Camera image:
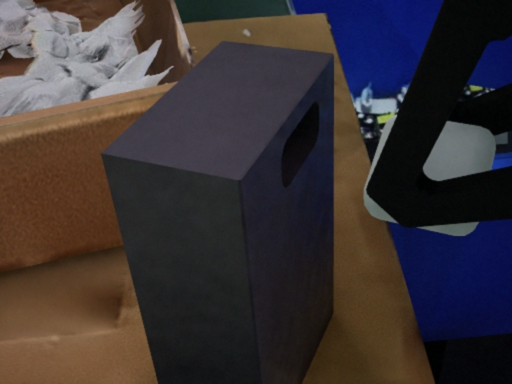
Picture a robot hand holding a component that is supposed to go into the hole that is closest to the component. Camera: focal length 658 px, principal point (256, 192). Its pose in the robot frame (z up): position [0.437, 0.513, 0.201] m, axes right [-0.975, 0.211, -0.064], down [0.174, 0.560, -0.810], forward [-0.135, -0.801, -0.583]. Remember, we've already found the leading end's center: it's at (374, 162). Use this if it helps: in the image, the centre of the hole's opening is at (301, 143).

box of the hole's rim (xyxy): [281, 102, 319, 186]
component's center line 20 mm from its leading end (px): (448, 176)
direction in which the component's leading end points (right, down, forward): [-0.92, -0.20, 0.34]
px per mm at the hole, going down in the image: 3.5
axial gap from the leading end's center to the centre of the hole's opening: 21.4 mm
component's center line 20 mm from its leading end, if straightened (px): (448, 175)
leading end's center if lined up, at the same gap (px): (375, 155)
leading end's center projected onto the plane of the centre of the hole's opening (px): (300, 149)
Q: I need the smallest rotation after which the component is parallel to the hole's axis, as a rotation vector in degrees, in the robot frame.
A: [1, 1, 0]
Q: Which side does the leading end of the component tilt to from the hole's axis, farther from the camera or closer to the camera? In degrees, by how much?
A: closer, 1°
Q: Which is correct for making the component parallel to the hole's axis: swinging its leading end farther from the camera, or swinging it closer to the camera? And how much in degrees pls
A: farther, 1°
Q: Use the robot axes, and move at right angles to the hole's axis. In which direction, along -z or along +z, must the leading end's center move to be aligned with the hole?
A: +z
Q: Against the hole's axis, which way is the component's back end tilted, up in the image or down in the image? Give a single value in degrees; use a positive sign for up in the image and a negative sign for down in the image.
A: -1
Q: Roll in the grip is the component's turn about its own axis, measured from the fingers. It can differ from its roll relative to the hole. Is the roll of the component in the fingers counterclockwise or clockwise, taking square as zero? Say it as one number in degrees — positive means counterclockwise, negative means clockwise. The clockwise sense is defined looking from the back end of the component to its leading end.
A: 23
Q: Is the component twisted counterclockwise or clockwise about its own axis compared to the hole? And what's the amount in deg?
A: counterclockwise, 25°
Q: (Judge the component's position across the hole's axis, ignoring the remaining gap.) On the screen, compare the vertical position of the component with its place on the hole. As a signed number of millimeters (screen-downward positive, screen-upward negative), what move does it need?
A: -1.9 mm
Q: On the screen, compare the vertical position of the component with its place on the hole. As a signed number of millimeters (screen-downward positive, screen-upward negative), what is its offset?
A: +1.9 mm
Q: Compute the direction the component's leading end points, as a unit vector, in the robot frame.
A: [0.81, -0.58, 0.02]
